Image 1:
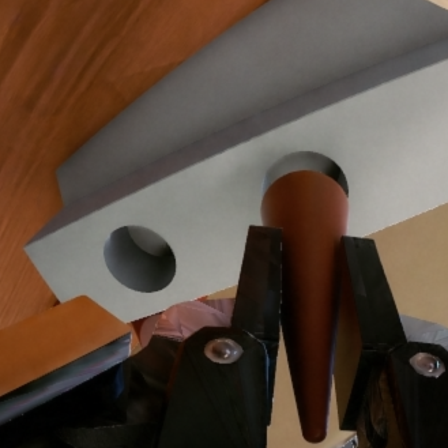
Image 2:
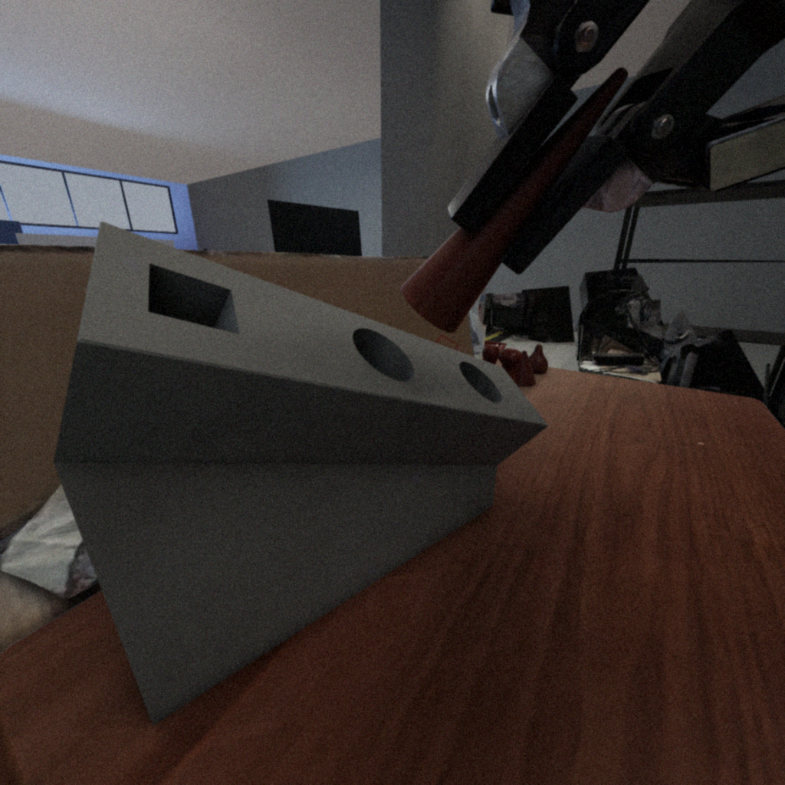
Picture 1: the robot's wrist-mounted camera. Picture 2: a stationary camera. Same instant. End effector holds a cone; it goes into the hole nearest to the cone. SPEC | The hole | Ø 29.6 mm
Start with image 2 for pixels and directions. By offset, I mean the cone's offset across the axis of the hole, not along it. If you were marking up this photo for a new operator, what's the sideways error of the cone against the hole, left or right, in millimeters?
Right, 2 mm

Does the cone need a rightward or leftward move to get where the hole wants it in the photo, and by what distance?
Leftward, 2 mm

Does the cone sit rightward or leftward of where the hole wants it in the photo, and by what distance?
Rightward, 2 mm

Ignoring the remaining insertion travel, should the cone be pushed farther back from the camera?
Yes.

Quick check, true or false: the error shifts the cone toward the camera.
True
